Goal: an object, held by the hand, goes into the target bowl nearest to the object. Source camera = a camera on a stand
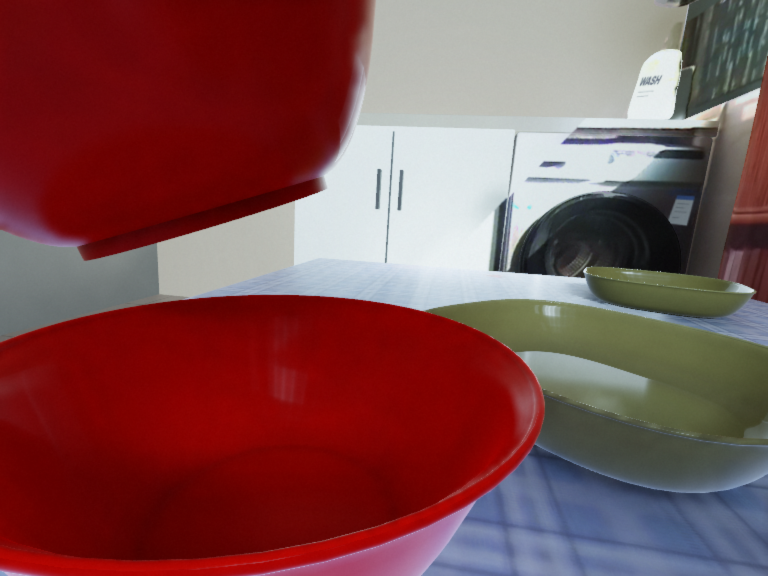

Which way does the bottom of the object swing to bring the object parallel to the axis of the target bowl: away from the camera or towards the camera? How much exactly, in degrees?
Towards, 1.5°

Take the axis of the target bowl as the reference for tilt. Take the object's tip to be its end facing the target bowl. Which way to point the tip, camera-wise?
Toward the camera.

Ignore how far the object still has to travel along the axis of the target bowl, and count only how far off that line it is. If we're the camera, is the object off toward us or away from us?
away from us

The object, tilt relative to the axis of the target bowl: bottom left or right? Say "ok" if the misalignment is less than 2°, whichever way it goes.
Right

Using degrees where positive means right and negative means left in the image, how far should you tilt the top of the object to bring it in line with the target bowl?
20.1°
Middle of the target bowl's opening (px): (277, 347)
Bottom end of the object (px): (217, 219)
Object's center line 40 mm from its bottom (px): (139, 29)
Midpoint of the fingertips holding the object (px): (288, 57)
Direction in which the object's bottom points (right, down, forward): [0.26, 0.91, 0.31]
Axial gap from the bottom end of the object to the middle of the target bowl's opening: 27.2 mm
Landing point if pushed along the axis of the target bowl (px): (219, 330)
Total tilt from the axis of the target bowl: 20.2°
